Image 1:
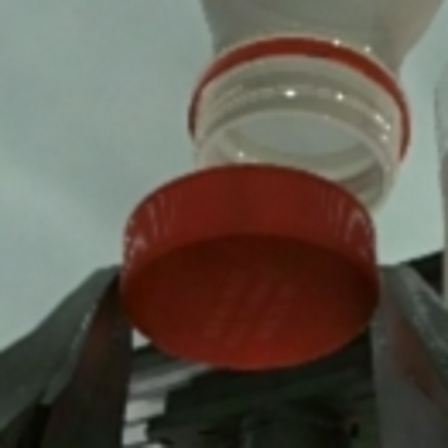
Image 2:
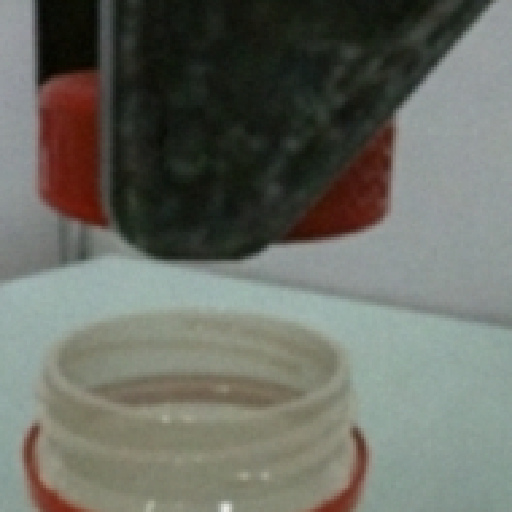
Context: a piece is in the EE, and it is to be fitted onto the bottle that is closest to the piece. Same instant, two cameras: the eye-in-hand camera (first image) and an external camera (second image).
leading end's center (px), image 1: (249, 246)
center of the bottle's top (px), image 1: (293, 179)
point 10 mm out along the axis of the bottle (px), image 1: (287, 225)
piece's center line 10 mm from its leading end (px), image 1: (250, 299)
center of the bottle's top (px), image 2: (197, 352)
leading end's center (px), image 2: (214, 188)
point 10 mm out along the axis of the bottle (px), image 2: (198, 265)
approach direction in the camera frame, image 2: [0.01, 0.98, 0.21]
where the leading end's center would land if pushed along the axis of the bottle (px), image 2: (212, 334)
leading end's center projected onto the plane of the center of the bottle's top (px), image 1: (261, 164)
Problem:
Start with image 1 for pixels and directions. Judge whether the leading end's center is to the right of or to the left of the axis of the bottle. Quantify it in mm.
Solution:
5.7 mm left
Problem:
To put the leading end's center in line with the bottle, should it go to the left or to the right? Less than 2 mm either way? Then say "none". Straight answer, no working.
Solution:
right
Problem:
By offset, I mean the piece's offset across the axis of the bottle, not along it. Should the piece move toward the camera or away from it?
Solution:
away
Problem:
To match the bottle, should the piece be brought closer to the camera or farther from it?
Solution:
Farther
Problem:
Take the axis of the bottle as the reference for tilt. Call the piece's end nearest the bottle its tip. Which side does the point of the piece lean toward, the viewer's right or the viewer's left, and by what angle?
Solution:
The viewer's left, 7°
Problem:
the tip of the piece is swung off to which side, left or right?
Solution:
left
